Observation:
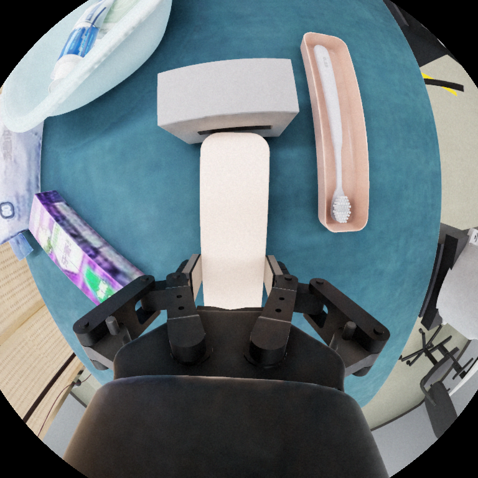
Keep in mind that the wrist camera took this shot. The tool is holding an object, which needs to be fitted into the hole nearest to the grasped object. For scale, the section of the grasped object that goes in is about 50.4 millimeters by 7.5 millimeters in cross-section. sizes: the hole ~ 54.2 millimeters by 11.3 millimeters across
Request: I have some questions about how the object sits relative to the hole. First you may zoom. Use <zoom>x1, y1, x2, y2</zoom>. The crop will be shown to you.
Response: <zoom>120, 50, 400, 330</zoom>
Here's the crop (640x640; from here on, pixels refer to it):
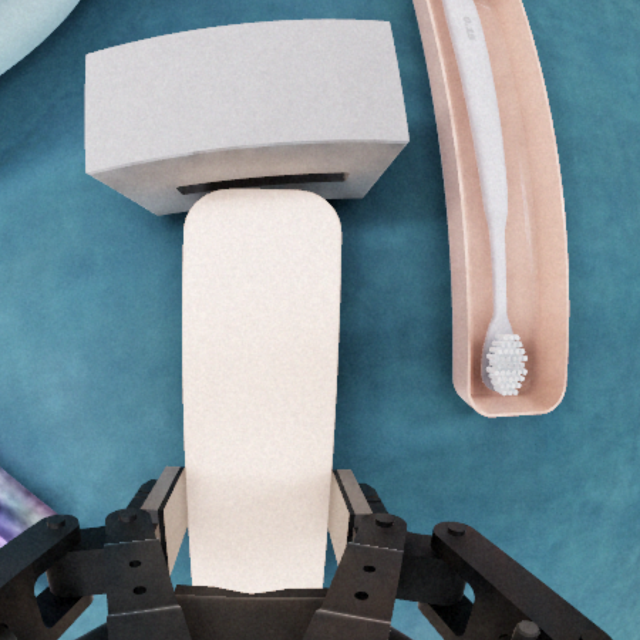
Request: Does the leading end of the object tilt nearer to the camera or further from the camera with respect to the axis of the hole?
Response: Further
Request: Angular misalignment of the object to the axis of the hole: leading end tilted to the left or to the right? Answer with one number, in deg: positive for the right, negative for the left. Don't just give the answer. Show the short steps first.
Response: Leading end at [263, 190]
50 mm back along its center line: [260, 341]
If it were straight, that would be at [275, 340]
The difference has a component of 14.4 px to the left
At about 3.07 px/mm, that's 14.4 / 3.07 = 4.7 mm
Its rear end leans asin(4.7 / 50) = 5° that way, so its leading end points to the right
Answer: 5
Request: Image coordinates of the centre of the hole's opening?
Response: [262, 181]
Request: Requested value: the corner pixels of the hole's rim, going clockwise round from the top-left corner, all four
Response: [175, 187], [350, 172], [345, 181], [182, 195]
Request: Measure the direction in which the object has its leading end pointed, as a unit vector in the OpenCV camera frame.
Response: [0.02, -0.96, -0.26]
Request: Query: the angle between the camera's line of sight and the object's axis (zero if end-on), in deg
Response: 74°
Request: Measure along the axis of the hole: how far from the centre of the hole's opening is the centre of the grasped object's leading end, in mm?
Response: 2.5 mm
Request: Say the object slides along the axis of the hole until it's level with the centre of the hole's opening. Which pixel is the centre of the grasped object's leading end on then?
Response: [262, 183]
